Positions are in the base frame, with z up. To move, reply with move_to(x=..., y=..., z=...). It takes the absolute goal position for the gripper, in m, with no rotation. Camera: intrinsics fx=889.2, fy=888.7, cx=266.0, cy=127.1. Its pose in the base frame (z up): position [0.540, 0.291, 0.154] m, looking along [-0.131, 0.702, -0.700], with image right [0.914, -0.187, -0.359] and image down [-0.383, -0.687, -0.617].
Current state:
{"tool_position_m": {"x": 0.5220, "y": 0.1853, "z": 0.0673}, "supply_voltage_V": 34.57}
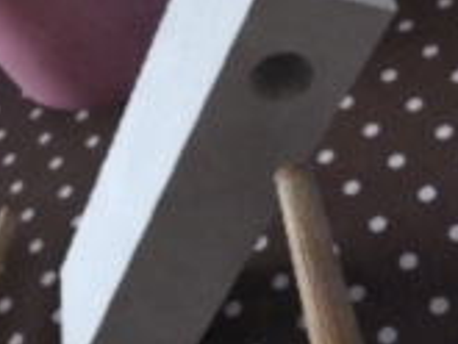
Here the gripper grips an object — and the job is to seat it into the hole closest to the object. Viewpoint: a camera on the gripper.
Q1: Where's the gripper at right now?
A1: {"x": 0.5220, "y": 0.1853, "z": 0.0673}
